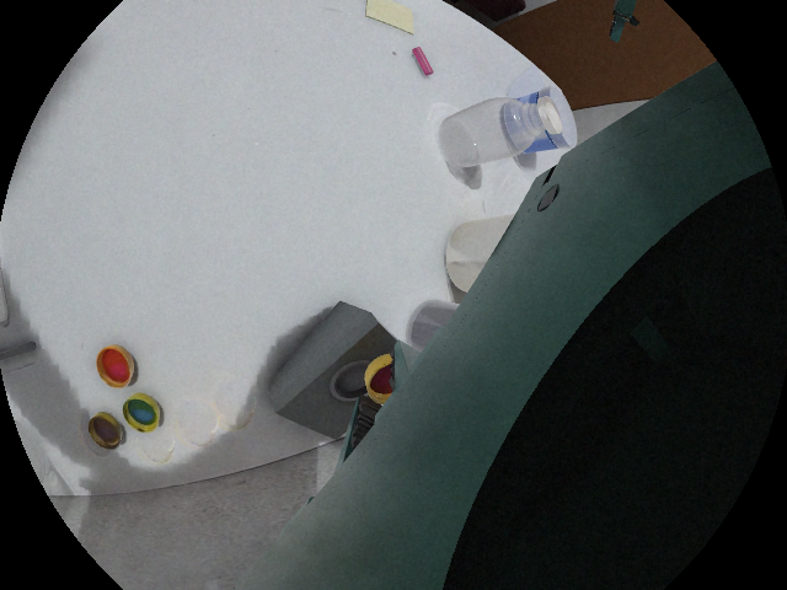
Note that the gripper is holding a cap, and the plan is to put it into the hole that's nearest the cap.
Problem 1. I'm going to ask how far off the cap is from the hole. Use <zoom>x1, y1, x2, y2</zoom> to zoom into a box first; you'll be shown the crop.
<zoom>260, 250, 450, 440</zoom>
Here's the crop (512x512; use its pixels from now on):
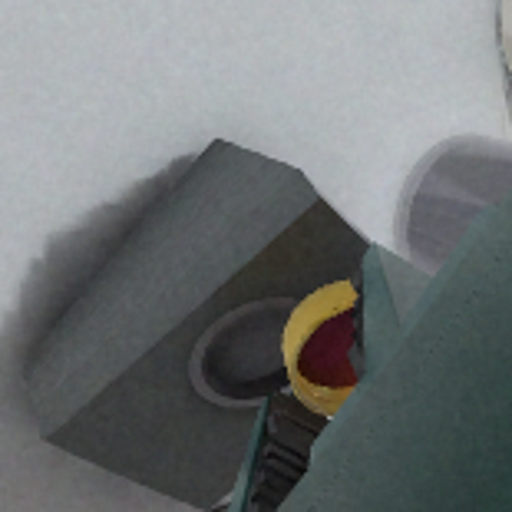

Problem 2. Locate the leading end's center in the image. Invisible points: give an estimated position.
(343, 332)

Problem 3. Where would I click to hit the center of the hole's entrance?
(261, 355)

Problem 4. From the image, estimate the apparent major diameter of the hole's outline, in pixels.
123 px

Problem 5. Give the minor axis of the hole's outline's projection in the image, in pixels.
83 px

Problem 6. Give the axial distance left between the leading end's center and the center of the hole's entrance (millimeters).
18.4 mm

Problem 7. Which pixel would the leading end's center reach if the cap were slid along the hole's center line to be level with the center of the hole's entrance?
(307, 278)

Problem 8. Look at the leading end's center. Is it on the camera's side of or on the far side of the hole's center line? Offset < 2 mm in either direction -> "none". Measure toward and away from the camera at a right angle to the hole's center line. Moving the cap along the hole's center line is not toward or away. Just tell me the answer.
camera's side

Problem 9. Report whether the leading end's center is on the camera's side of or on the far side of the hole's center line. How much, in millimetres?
camera's side, 14.4 mm

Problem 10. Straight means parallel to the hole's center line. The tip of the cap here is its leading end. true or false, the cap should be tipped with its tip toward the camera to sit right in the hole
true

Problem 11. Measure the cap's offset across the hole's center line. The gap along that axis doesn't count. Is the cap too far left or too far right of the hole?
right

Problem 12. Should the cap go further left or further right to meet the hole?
left

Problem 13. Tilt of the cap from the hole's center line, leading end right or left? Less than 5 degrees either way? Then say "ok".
ok

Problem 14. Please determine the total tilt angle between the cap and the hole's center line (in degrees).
12 degrees
